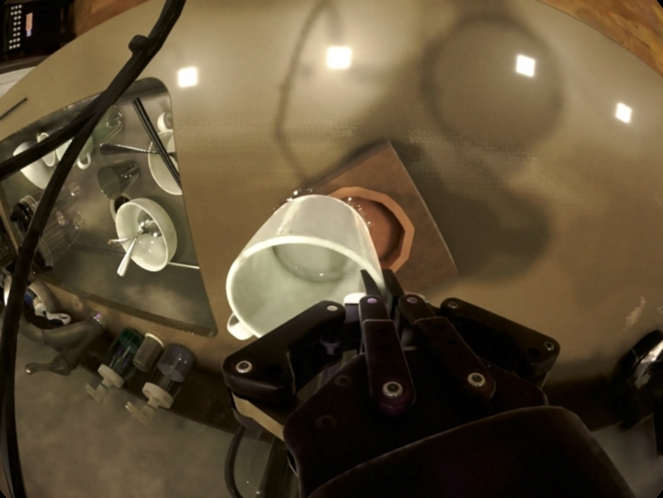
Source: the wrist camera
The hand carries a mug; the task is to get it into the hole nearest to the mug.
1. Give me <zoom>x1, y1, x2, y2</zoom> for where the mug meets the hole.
<zoom>180, 130, 460, 410</zoom>
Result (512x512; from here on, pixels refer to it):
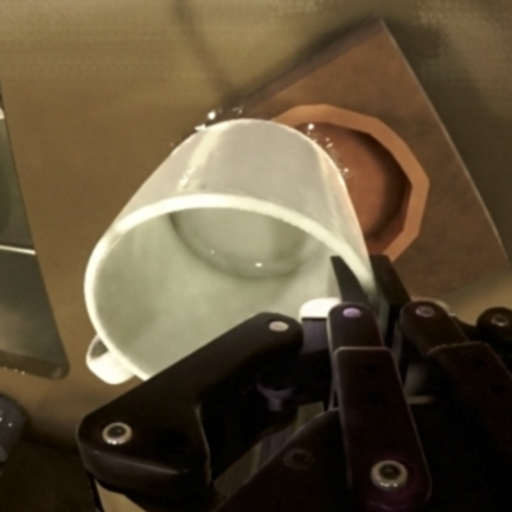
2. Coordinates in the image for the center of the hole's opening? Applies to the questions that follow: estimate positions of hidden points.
[326, 203]
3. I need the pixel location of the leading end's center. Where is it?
[254, 199]
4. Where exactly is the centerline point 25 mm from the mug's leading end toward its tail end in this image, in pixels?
[247, 236]
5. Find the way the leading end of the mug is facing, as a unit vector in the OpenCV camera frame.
[0.07, -0.56, 0.83]
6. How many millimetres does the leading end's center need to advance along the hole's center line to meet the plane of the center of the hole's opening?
35.8 mm
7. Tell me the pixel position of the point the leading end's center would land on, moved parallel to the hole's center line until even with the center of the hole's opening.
[267, 161]
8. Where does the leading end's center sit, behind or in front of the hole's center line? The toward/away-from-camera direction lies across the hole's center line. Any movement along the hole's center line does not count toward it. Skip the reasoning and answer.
in front
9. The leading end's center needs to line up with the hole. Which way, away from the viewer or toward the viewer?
away
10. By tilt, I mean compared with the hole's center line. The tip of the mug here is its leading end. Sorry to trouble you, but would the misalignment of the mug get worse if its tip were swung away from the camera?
No
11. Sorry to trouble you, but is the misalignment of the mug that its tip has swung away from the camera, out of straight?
No
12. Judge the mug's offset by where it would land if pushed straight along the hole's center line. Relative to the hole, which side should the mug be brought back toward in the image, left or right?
Right
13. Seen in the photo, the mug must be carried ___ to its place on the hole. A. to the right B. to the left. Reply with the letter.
A
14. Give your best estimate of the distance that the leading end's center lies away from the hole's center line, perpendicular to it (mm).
34.2
